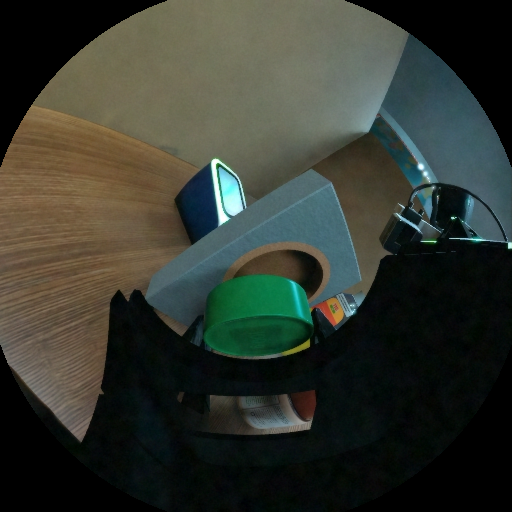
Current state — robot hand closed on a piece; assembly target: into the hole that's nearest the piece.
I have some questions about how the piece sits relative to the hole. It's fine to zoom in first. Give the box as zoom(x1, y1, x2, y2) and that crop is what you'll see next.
zoom(100, 170, 370, 440)
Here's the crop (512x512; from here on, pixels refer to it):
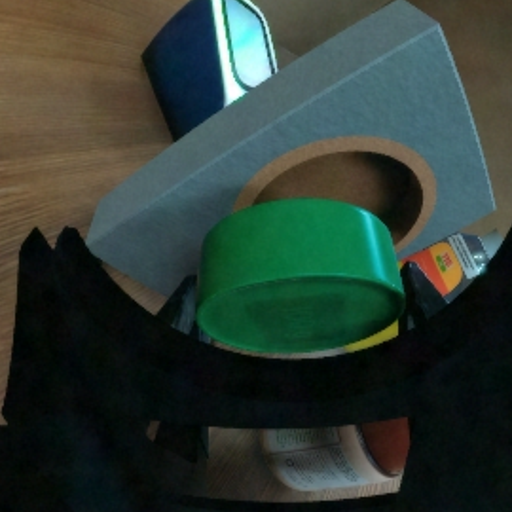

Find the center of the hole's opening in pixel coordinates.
[338, 222]

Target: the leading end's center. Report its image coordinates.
[296, 261]

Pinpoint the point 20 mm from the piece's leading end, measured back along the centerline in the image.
[300, 313]

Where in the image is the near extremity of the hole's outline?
[329, 153]

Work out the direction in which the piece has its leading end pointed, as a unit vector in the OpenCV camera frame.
[-0.06, -0.68, 0.73]

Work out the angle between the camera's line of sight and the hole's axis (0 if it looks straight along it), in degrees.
51°

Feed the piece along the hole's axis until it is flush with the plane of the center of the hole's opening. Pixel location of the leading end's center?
[291, 229]

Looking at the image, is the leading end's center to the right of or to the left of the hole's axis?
left

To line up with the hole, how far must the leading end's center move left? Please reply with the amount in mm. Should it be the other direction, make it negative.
-17.6

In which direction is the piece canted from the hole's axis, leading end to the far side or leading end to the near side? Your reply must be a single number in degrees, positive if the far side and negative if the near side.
-3

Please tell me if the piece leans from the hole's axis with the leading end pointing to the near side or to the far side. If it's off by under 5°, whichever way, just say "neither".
neither

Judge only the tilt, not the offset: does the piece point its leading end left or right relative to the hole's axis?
right

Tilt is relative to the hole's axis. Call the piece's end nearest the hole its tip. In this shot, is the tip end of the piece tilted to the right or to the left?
It's tilted to the right.
